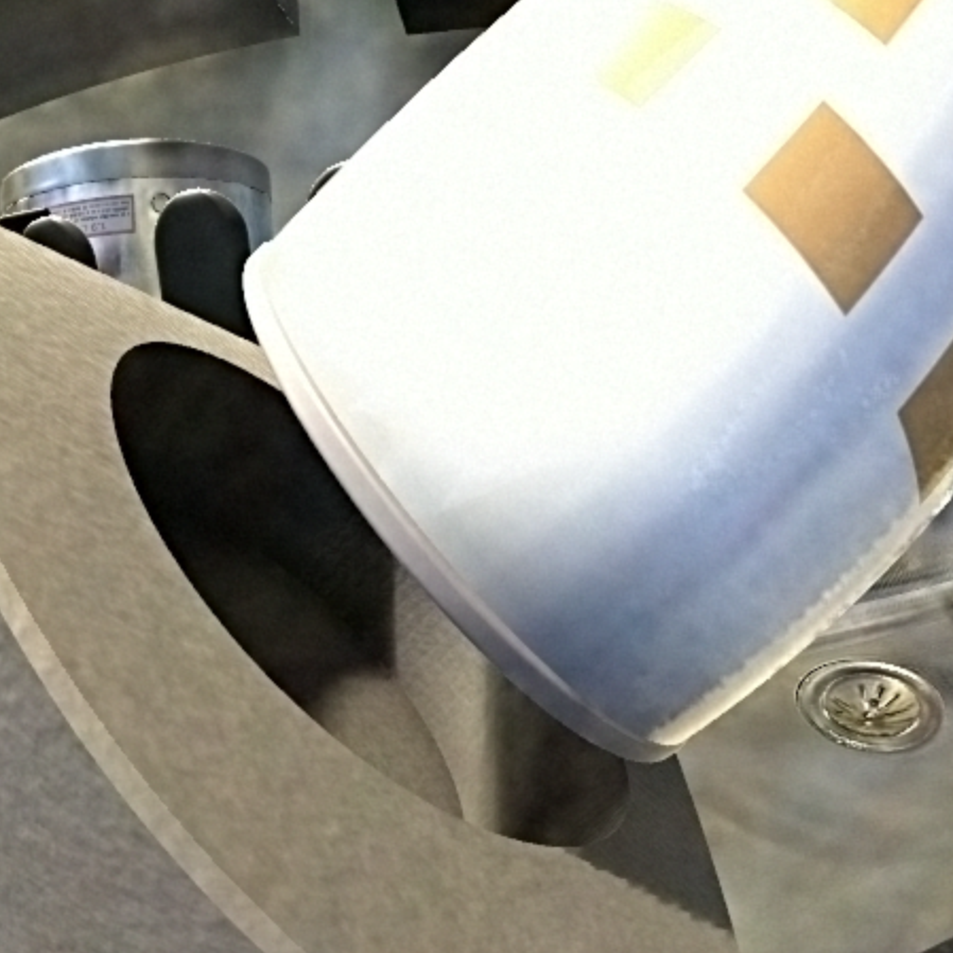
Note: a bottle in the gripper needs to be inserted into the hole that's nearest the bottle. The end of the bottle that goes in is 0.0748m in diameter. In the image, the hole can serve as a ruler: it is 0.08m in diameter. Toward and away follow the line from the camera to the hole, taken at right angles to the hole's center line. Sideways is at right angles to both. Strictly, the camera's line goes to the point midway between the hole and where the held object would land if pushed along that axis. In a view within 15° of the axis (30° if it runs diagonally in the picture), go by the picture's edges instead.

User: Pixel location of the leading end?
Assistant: (488, 482)
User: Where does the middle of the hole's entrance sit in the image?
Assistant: (402, 560)
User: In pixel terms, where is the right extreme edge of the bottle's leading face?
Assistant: (670, 700)
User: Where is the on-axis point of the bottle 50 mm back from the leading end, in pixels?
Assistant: (780, 200)
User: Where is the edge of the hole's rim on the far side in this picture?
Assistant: (443, 519)
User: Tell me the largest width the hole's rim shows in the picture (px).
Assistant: 683 px
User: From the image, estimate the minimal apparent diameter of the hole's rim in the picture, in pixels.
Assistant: 231 px
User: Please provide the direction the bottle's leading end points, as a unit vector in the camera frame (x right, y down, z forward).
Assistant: [-0.70, 0.67, 0.25]
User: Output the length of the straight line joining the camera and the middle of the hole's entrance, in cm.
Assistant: 7.4 cm
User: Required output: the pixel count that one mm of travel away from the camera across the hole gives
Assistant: 2.2
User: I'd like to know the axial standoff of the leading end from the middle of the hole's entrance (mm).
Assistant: 14 mm
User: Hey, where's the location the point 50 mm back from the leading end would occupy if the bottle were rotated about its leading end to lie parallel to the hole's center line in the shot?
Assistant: (732, 183)
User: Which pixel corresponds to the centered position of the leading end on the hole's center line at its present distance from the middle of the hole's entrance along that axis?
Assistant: (481, 476)
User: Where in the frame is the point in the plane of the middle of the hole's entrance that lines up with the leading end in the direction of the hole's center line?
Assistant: (409, 564)
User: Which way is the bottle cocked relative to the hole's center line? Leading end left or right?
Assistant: left
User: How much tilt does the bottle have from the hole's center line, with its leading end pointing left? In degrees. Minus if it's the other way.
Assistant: +6.8
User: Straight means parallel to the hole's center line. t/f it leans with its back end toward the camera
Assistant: true
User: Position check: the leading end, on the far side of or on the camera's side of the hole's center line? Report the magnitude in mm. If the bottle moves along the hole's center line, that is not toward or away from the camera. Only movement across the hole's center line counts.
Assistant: far side, 1 mm
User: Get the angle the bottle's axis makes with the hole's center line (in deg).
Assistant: 9.5°
